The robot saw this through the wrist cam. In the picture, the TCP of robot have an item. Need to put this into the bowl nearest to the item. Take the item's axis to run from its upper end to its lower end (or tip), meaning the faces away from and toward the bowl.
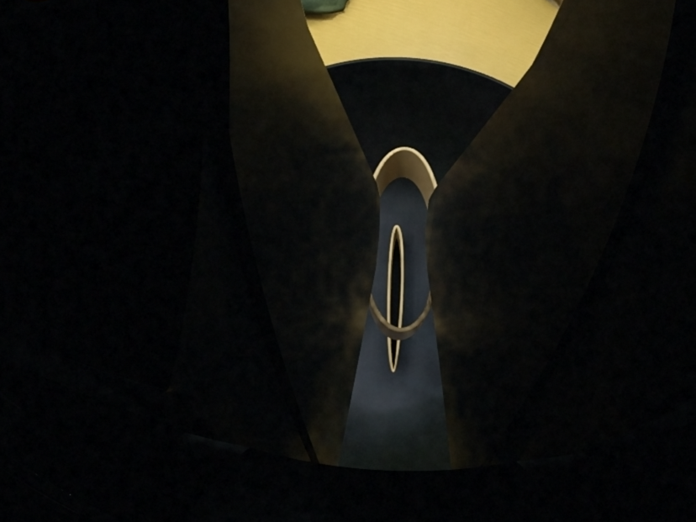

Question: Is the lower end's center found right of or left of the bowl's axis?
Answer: right

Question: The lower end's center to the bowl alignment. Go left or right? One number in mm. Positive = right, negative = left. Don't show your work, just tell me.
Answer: -0.6

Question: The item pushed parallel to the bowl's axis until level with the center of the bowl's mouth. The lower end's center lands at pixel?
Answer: (400, 254)

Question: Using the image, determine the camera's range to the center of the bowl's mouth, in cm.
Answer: 11.6 cm

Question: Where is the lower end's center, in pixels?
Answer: (400, 251)

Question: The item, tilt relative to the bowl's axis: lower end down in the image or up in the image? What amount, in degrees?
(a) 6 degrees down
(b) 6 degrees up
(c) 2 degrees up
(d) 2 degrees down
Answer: a

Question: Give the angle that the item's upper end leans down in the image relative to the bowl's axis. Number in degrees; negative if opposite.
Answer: -6

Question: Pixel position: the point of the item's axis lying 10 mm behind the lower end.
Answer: (401, 238)

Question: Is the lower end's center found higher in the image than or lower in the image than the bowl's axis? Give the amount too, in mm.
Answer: 6.9 mm higher

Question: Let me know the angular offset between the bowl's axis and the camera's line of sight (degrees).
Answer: 11

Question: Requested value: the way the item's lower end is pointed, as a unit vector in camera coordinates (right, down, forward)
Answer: [0.00, 0.47, 0.88]

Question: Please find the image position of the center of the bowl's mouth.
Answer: (398, 276)
